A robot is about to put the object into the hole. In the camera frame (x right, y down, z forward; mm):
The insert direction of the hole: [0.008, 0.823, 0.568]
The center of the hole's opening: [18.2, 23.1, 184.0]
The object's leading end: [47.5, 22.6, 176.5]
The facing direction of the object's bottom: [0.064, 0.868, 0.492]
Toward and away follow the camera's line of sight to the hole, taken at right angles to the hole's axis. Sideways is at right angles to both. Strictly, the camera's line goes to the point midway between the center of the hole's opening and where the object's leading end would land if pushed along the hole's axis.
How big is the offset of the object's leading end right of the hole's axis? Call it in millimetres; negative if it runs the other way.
30
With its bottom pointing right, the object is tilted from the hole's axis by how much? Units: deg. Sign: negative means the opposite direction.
4
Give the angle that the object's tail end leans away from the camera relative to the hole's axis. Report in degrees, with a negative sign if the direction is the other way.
4
